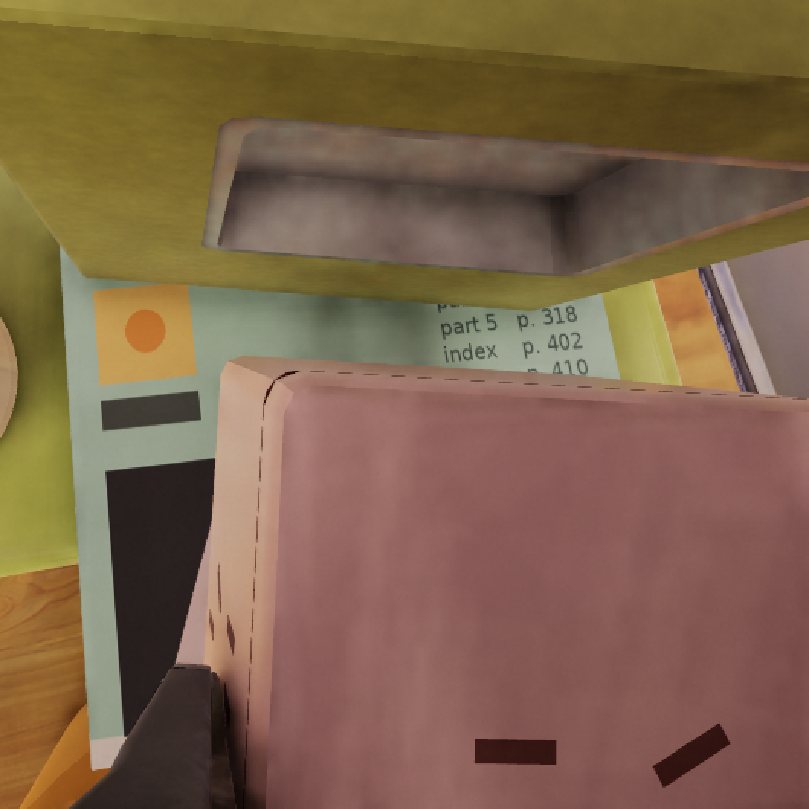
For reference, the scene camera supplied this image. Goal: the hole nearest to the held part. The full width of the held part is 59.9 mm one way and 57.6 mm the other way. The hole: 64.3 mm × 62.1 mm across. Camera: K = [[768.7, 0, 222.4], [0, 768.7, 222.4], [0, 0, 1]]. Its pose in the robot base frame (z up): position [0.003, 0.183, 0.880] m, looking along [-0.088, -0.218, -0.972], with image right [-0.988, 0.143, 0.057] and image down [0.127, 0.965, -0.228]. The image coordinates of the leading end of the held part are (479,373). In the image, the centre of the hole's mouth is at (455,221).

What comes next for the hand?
Tilt the held part's back end 5 degrees towards the camera, pivoting on its leading end. Move the held part 2.8 mm left and 7.1 mm away from the camera. Then guide it straight in.
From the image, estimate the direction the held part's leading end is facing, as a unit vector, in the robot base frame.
[-0.20, -0.98, 0.09]
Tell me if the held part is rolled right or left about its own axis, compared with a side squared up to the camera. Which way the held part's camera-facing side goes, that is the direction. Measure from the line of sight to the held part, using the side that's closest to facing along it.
right
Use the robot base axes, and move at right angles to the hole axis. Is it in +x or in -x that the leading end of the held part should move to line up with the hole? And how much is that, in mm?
+x, 0.2 mm
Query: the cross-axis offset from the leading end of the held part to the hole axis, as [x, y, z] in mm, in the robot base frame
[0.2, 0.0, -7.6]
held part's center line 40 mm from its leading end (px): (475,722)
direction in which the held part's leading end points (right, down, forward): [0.06, -0.99, 0.15]
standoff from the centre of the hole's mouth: 21.2 mm
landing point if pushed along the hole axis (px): (477,208)
